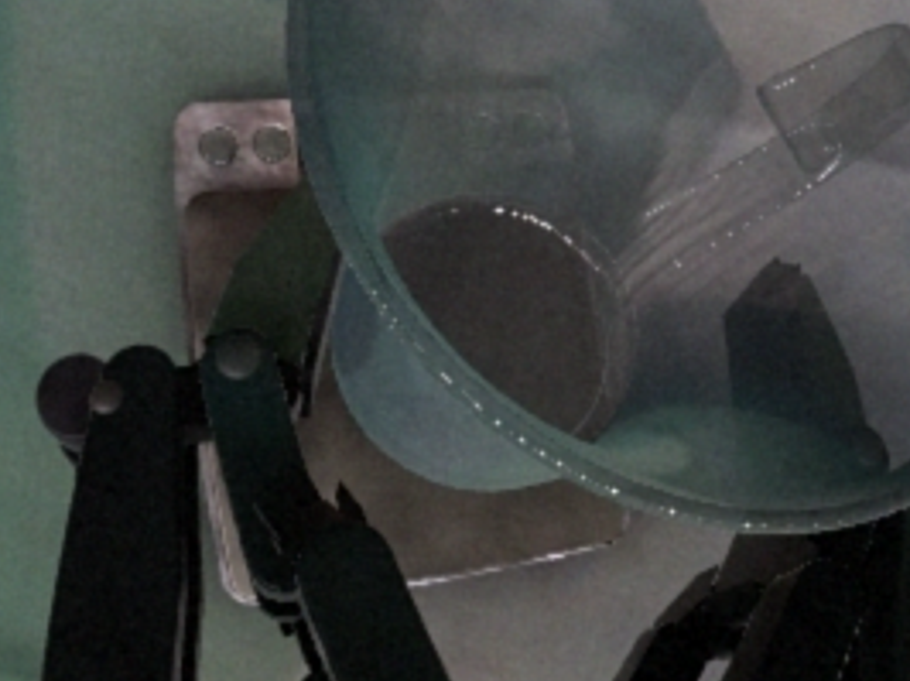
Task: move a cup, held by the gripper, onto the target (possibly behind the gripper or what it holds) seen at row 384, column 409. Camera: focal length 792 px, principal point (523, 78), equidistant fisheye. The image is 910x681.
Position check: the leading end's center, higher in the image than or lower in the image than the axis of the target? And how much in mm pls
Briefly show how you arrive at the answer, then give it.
Leading end at (483, 340), target at (409, 384)
Gap along the axis ≈ 10.0 mm
Pushed straight on, it lands at (473, 340)
Its miss has a component of 44.5 px toward the top of the picture
Scale that way ≈ 4.06 px/mm
Offset = 44.5 / 4.06 = 11.0 mm
=> Higher, 11.0 mm

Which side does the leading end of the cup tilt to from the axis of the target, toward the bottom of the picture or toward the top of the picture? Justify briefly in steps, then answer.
Leading end at (483, 340)
50 mm back along its center line: (546, 278)
If it were straight, that would be at (553, 341)
The difference has a component of 62.5 px toward the top of the picture
At about 5.67 px/mm, that's 62.5 / 5.67 = 11.0 mm
Its back end leans asin(11.0 / 50) = 13° that way, so its leading end points toward the bottom of the picture
=> Down

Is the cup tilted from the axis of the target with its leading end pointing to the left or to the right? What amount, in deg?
Right, 1°
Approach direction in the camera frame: [-0.29, 0.31, 0.91]
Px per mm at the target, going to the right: 4.1
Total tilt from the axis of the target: 13°
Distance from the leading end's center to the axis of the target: 19.1 mm
